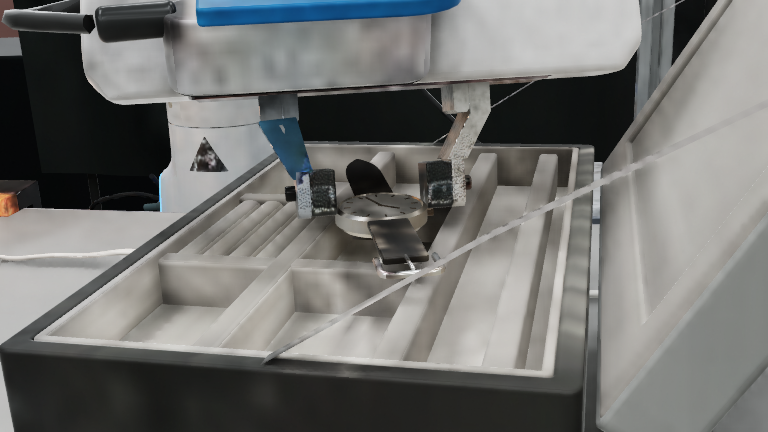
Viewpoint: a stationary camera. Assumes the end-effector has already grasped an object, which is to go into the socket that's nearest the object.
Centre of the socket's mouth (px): (381,229)
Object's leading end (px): (381,224)
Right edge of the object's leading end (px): (426,223)
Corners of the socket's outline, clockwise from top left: (349,201), (453,204), (421,263), (298,258)
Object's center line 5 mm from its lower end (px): (381,212)
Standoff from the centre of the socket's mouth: 2.9 mm
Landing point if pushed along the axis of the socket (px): (381,232)
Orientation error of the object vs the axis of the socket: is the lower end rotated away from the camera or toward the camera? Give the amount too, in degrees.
0°
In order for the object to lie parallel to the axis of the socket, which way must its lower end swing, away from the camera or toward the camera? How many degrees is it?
0°
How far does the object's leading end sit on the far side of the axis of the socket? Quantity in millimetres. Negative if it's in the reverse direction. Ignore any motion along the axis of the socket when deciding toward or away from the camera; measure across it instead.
-3.6
